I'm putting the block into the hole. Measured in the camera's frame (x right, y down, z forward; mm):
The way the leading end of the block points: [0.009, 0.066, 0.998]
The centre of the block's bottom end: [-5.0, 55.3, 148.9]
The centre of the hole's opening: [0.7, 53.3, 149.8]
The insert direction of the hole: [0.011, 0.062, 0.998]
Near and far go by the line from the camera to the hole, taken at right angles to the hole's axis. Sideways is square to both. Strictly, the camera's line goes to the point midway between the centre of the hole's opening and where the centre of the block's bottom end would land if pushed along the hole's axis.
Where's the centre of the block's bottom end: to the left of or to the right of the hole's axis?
Left

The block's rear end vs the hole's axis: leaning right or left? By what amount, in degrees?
0°

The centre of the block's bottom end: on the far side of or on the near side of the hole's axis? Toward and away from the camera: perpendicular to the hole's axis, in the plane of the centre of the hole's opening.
Far side
